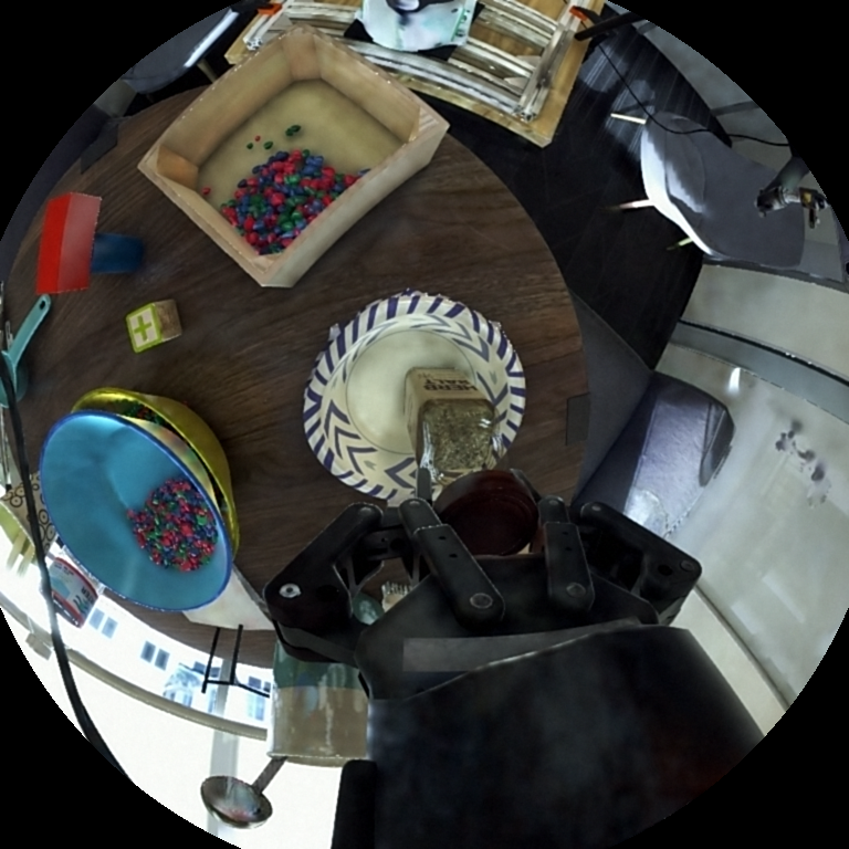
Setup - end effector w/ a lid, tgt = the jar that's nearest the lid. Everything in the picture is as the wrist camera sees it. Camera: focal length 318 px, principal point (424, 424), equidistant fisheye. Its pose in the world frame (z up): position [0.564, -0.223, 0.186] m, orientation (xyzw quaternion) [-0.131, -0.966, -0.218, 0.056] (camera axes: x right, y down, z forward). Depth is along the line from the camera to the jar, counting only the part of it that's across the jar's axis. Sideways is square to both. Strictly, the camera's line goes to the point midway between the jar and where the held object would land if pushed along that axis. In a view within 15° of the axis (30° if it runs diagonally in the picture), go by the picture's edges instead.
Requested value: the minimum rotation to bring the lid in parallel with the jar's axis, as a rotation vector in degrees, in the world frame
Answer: [-1, -8, 0]
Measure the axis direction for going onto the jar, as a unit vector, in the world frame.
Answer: [0.00, 0.00, -1.00]
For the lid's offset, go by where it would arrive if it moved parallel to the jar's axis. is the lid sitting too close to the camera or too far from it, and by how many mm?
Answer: too far from the camera, 5.6 mm
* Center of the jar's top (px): (472, 466)
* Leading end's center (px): (482, 511)
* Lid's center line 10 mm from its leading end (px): (486, 527)
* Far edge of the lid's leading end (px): (498, 541)
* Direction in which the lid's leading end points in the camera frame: [-0.02, -0.42, 0.91]
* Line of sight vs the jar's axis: 37 degrees
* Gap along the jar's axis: 24.3 mm
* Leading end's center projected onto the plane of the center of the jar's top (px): (467, 479)
